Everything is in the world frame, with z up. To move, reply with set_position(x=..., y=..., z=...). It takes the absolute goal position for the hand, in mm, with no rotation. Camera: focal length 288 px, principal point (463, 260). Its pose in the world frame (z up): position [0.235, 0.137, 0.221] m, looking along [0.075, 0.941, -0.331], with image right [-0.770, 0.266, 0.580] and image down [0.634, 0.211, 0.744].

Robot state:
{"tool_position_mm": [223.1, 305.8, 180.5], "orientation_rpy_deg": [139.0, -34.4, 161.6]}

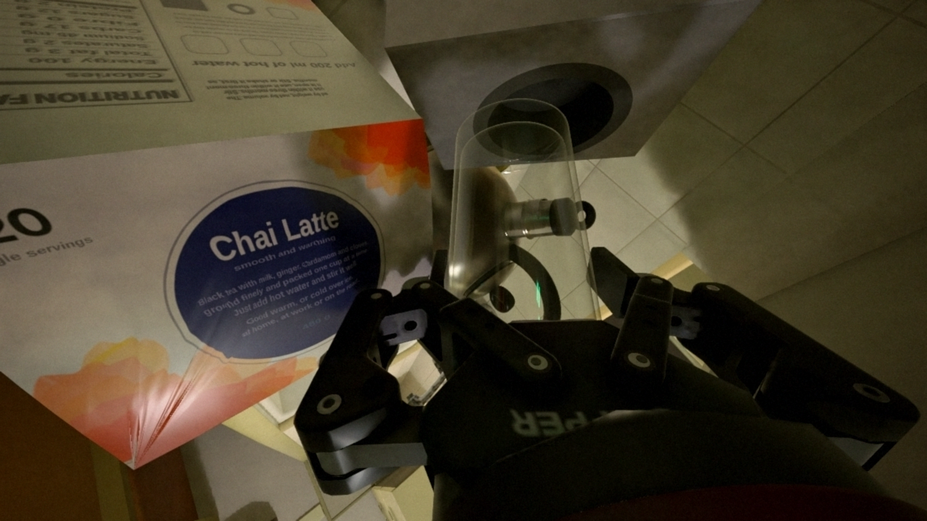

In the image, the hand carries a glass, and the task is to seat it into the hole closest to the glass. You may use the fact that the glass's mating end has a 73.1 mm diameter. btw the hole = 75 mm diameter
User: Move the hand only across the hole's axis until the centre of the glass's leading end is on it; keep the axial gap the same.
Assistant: set_position(x=205.2, y=311.2, z=194.3)
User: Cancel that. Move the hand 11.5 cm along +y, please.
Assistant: set_position(x=223.1, y=420.8, z=180.5)
